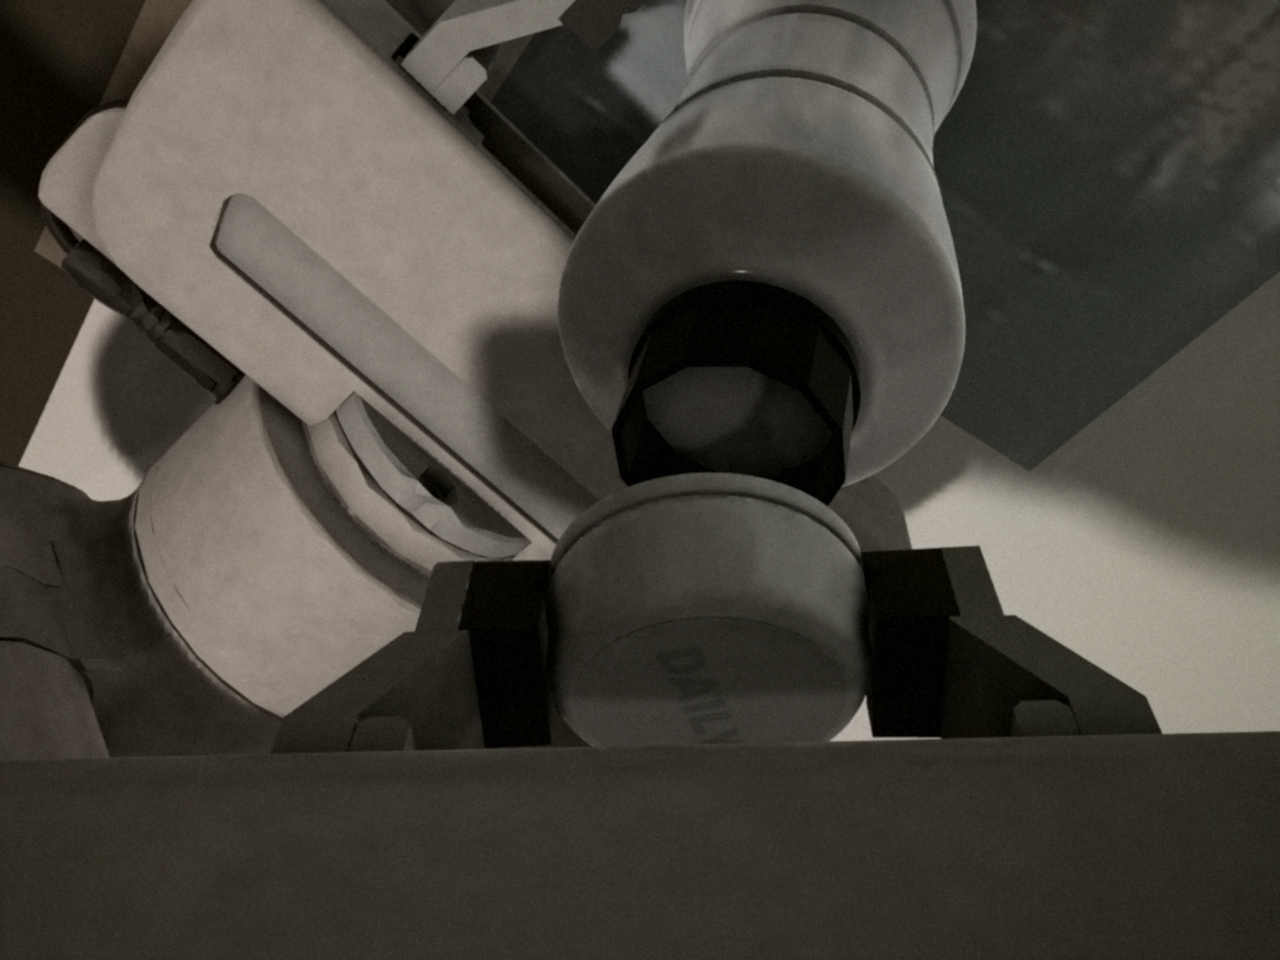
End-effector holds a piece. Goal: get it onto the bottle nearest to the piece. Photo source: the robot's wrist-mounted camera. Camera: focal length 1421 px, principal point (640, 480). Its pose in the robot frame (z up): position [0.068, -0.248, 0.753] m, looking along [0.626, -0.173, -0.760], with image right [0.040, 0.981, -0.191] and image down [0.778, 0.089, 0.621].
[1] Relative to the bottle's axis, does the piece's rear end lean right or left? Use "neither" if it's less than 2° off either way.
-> Right

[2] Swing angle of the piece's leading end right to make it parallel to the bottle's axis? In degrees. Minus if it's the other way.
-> 12

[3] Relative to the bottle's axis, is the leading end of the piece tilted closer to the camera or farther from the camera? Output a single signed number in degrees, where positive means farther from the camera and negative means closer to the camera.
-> -6

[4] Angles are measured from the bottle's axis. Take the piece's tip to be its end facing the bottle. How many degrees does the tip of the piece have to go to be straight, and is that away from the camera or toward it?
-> 6°, away from the camera

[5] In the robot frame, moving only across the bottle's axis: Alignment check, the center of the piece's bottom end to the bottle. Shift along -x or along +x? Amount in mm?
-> 3 mm +x

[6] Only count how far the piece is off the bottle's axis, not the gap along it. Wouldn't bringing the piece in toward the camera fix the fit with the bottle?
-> No

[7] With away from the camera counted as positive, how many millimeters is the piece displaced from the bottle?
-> -3 mm

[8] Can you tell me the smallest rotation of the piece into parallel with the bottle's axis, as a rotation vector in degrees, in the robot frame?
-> [10, -8, 0]

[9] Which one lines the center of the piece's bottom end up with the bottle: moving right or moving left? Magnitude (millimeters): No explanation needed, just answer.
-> 1 mm left

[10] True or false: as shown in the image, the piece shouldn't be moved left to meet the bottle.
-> False

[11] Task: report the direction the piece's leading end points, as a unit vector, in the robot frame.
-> [-0.14, -0.18, -0.97]

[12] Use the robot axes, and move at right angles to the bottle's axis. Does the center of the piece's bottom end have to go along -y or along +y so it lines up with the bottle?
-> -y

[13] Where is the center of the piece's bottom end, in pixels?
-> (705, 577)

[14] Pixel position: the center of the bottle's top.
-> (728, 455)

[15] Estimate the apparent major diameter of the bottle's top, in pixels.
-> 233

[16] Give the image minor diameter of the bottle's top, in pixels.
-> 181

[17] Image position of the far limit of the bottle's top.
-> (708, 541)

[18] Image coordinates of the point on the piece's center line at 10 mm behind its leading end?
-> (707, 640)

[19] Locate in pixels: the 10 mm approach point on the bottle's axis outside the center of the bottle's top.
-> (717, 498)

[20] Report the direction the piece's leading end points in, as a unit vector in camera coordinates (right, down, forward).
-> [0.00, -0.73, 0.68]

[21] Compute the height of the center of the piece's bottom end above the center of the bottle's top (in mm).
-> 29

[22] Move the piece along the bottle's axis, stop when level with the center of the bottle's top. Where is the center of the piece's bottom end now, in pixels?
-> (737, 441)

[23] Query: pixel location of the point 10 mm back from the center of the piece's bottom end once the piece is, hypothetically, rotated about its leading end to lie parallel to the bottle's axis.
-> (692, 632)

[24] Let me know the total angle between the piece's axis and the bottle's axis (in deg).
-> 13
